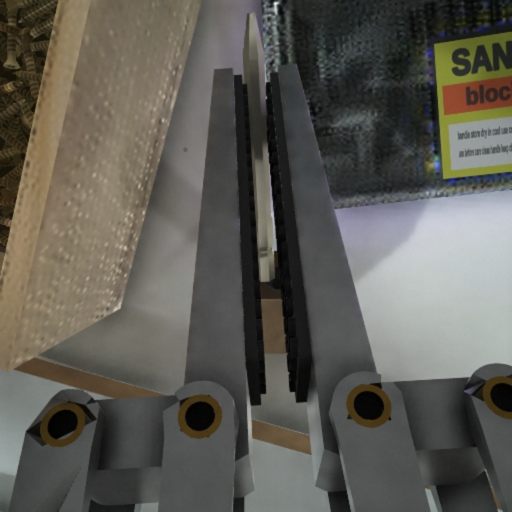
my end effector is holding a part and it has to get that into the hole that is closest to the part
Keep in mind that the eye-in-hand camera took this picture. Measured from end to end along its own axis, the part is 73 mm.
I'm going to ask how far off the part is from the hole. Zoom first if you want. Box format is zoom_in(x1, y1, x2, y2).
zoom_in(180, 180, 330, 330)
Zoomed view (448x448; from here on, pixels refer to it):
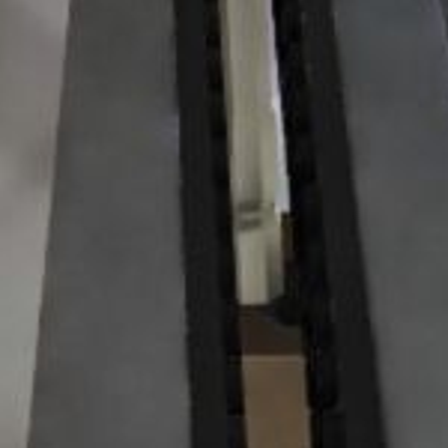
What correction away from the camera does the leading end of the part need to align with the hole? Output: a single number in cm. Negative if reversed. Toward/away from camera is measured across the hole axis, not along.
+0.1
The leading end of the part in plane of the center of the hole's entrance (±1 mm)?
yes
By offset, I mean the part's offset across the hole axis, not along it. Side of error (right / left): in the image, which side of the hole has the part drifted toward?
Left
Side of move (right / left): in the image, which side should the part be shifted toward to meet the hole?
Right
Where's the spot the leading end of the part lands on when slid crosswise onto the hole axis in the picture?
(302,286)
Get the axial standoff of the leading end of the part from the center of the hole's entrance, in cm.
0.1 cm
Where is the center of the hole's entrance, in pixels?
(301,292)
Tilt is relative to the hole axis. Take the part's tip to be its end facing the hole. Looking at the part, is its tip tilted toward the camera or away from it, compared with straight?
toward
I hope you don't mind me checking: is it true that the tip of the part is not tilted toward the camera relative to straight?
No
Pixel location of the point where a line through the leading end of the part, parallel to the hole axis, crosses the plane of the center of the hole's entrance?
(253,293)
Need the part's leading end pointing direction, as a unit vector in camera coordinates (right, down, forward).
[0.05, 0.86, 0.51]
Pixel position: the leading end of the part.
(253,287)
